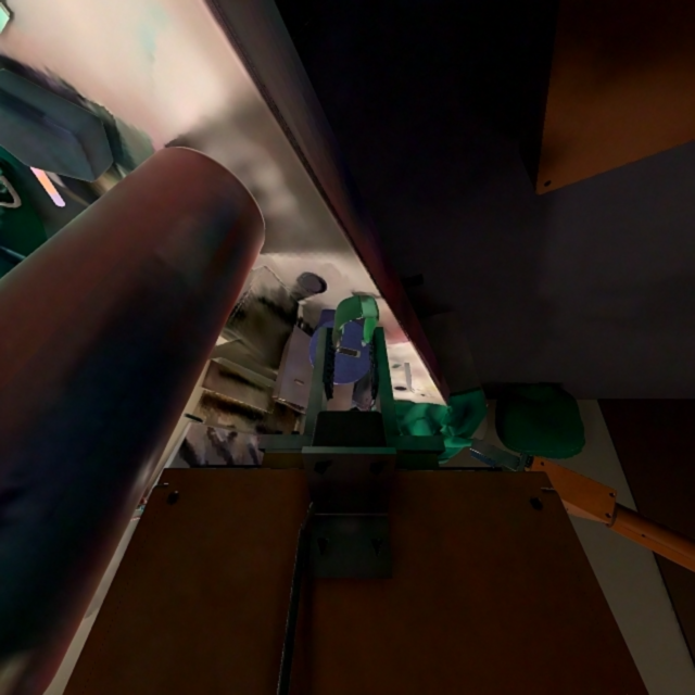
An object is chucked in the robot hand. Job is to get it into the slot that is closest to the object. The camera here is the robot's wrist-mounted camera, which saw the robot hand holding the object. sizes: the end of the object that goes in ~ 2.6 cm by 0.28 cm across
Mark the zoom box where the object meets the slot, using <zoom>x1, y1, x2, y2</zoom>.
<zoom>300, 260, 410, 370</zoom>
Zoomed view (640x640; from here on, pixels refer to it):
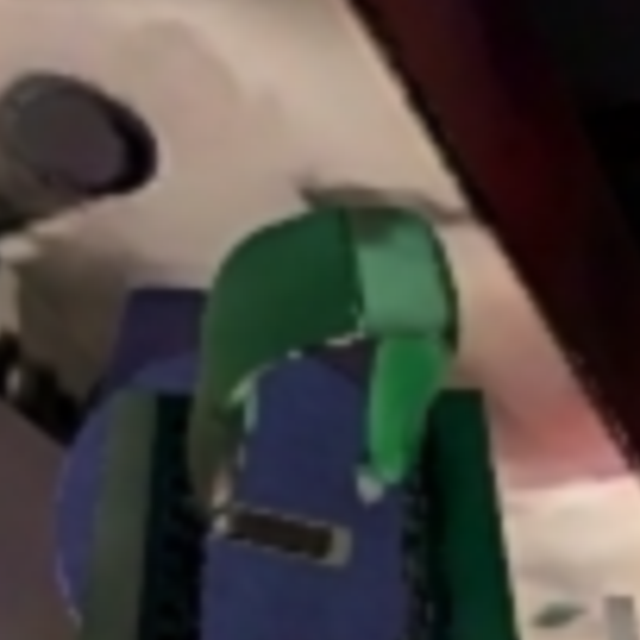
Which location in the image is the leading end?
(287, 516)
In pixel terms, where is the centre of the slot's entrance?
(247, 525)
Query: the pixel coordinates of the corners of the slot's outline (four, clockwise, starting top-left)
(167, 491), (333, 529), (327, 560), (160, 522)
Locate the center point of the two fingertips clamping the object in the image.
(298, 457)
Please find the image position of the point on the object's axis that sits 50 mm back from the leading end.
(301, 456)
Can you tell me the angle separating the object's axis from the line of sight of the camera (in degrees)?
8 degrees
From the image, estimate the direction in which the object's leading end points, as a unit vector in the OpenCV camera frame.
[-0.02, 0.14, 0.99]
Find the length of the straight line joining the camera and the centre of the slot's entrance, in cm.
21.4 cm
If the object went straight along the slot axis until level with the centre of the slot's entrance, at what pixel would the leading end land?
(273, 531)
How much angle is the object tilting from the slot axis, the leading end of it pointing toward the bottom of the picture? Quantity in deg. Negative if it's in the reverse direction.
-1
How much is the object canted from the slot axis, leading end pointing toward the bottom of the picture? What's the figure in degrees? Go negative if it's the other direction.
-1
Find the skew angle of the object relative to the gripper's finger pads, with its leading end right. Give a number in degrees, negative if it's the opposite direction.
-3
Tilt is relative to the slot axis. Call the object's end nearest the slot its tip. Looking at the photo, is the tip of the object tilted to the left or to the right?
To the right.
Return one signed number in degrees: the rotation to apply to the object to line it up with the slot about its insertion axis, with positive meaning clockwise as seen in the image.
21
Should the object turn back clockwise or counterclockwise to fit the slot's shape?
clockwise
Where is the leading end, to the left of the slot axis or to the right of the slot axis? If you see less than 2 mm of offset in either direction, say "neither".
right
